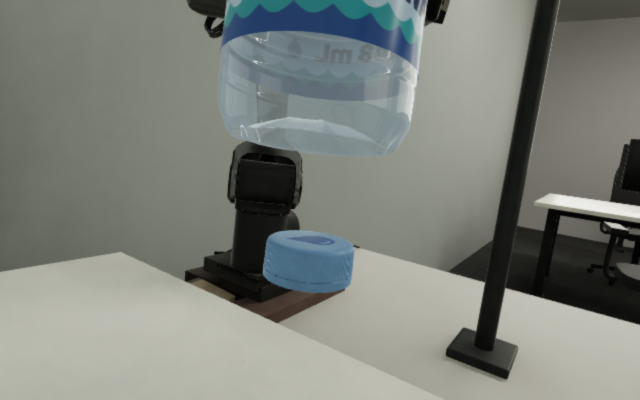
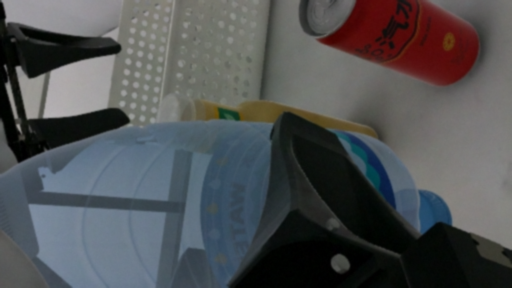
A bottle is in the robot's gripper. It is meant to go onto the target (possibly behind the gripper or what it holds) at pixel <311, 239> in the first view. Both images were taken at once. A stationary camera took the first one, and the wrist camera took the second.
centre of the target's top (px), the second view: [405, 221]
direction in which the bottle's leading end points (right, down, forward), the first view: [-0.12, 0.99, 0.01]
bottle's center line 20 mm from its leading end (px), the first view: [318, 85]
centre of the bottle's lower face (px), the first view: [310, 144]
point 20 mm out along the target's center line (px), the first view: [317, 183]
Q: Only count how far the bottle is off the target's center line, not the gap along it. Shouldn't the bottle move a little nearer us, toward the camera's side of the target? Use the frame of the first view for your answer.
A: No
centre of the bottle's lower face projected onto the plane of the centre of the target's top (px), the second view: [410, 213]
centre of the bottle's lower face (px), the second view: [362, 208]
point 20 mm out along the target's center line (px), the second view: [377, 218]
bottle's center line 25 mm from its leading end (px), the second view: [322, 211]
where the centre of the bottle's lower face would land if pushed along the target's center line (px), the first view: [300, 239]
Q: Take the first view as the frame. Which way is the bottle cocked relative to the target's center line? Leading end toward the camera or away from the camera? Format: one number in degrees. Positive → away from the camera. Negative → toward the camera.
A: -8
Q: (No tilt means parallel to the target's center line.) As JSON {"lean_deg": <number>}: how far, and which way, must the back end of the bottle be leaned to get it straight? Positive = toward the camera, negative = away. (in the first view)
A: {"lean_deg": 8}
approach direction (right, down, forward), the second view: [0.80, 0.15, 0.58]
